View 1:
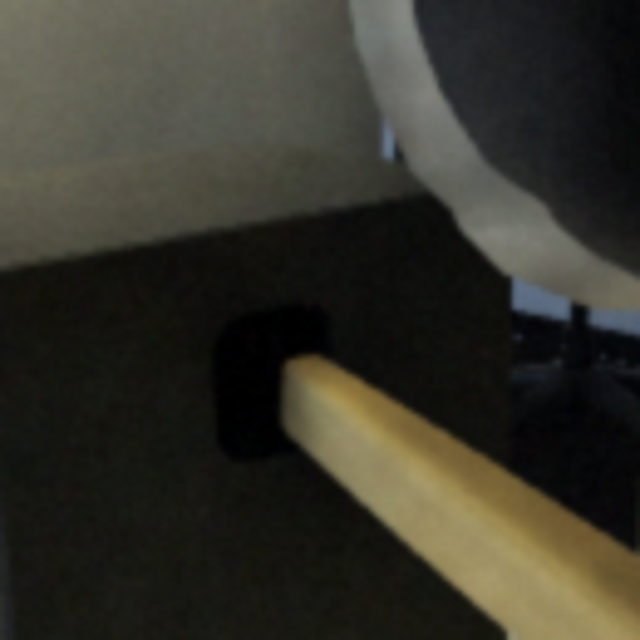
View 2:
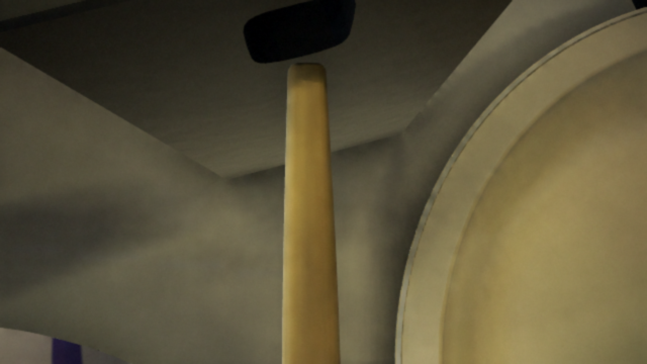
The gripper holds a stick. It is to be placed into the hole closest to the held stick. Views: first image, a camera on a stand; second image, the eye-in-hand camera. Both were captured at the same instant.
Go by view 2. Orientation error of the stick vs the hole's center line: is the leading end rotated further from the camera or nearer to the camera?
further

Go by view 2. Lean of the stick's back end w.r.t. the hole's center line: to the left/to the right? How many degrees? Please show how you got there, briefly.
Leading end at x=307, y=72
10 mm back along its center line: x=308, y=186
If it were straight, that would be at x=337, y=182
The difference has a component of 28.3 px to the left
At about 11.75 px/mm, that's 28.3 / 11.75 = 2.4 mm
Its back end leans asin(2.4 / 10) = 14° that way, so its leading end points to the right
=> 14° left

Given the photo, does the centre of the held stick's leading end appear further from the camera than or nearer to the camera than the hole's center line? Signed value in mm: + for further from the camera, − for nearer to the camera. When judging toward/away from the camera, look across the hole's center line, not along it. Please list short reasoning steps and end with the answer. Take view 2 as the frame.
View 2: leading end at x=307, y=72, hole at x=300, y=33
View 1: leading end at x=302, y=393, hole at x=275, y=381
Let g be the gap along the axis, d the offset away from view 2's camera, and s the offset to the right in view 2
s ≈ -0.4 mm
In view 2 it looks 3.3 mm out along the axis: 0.91 g + 0.41 d = 3.3
In view 1 it looks 0.0 mm across the axis (down is positive): 0.82 d - 0.57 s = 0.0
Solving: g = 3.8 mm, d = -0.3 mm
=> -0.3

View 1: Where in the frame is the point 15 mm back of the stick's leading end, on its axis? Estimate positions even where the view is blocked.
x=405, y=471

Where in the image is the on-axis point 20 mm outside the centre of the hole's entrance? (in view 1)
x=483, y=468

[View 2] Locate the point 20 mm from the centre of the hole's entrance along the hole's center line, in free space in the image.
x=361, y=252

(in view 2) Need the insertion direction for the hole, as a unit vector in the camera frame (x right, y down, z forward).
[-0.26, -0.96, 0.10]

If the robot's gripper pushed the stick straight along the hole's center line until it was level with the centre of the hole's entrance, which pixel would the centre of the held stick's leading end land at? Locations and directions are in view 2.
x=296, y=33

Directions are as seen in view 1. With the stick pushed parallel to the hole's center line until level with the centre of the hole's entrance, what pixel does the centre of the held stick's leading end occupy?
x=270, y=380
